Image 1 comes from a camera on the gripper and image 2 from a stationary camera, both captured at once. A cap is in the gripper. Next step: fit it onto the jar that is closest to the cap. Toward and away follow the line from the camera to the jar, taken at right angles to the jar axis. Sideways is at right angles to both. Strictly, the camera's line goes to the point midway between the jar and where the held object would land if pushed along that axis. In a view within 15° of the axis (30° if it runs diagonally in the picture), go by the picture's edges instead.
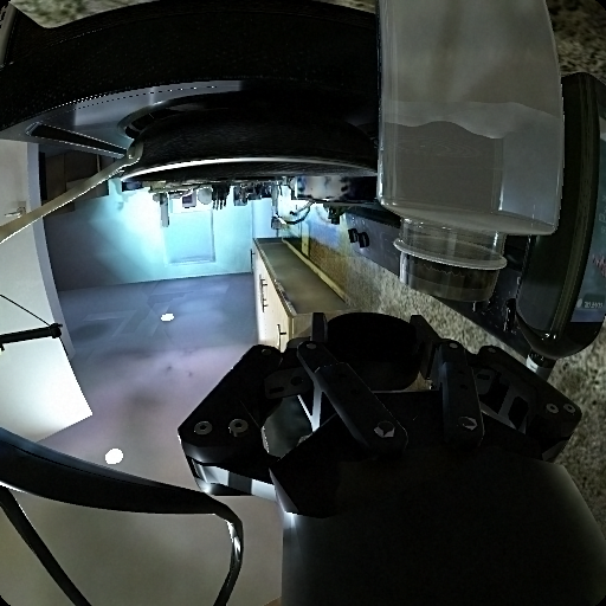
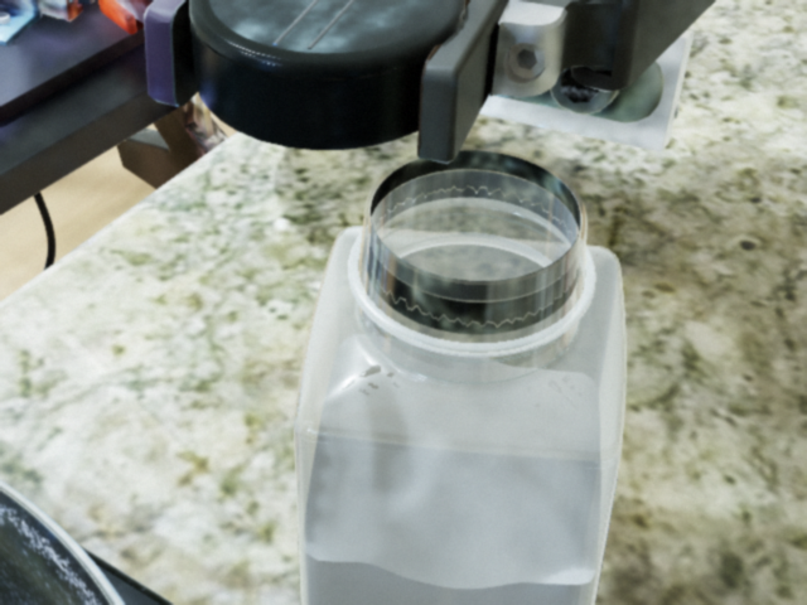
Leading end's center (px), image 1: [374, 333]
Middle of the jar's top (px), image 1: [445, 282]
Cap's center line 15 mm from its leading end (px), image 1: [371, 357]
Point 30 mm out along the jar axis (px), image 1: [434, 336]
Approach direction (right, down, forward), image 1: [0.01, -0.92, -0.39]
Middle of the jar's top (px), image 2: [475, 212]
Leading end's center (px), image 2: [329, 75]
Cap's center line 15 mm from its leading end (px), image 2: [327, 11]
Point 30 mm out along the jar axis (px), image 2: [483, 96]
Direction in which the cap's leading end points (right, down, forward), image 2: [-0.01, 0.76, 0.65]
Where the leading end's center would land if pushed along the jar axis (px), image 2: [330, 194]
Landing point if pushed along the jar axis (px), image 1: [381, 276]
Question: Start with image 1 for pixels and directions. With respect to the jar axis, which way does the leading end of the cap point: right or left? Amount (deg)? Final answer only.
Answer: 0°
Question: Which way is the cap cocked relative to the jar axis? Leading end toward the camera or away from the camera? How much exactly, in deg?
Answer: Away, 1°
